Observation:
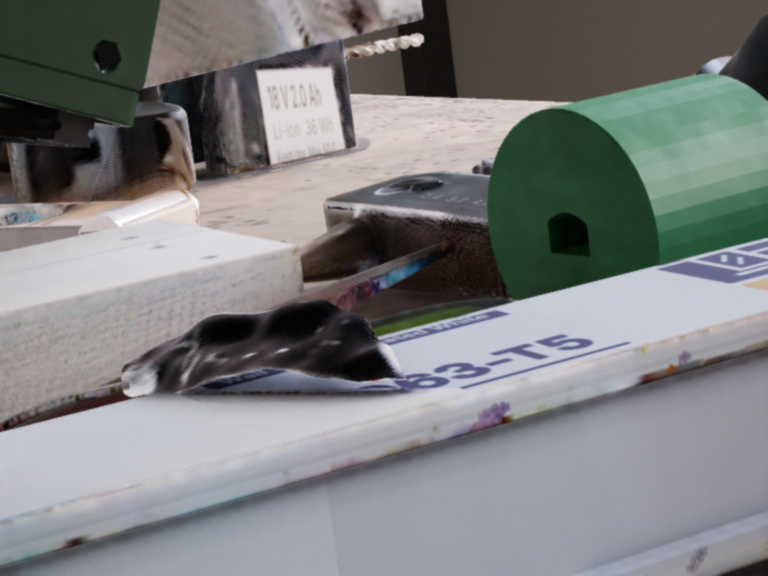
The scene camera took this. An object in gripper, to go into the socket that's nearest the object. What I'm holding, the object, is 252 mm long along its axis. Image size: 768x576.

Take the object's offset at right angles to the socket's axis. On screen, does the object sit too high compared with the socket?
Yes
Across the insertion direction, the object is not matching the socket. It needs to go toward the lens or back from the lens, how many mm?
Toward the lens, 6.9 mm.
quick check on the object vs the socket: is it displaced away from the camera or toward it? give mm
away from the camera, 6.9 mm
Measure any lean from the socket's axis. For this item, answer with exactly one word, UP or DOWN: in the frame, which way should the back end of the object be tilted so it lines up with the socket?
UP
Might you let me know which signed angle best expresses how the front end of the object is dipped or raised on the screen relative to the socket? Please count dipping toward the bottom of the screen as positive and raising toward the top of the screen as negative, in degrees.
-7°
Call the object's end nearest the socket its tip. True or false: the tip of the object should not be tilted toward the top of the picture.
True
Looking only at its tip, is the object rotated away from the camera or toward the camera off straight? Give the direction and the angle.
Toward the camera, 2°
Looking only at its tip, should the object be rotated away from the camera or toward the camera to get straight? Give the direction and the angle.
Away from the camera, 2°
